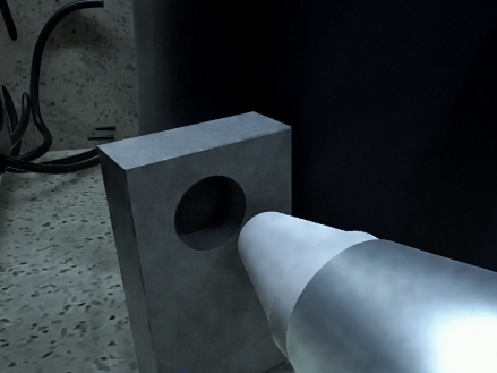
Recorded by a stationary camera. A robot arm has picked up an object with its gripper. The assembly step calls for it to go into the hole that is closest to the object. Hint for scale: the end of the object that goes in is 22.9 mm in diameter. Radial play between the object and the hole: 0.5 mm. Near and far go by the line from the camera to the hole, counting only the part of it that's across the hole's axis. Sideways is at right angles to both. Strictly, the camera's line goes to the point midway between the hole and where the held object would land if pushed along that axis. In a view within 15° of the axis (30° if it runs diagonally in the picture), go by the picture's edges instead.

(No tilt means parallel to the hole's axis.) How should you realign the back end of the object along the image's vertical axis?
Tilt it up
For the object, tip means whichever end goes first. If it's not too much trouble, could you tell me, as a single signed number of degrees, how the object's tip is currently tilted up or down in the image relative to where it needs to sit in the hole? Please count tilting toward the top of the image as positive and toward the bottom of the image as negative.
+2°
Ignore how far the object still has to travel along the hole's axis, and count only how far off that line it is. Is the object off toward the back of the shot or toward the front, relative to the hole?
Toward the back
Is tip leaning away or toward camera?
away
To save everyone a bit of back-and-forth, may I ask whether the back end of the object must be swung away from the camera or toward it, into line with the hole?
Away
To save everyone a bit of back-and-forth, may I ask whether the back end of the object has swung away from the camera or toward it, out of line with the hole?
Toward
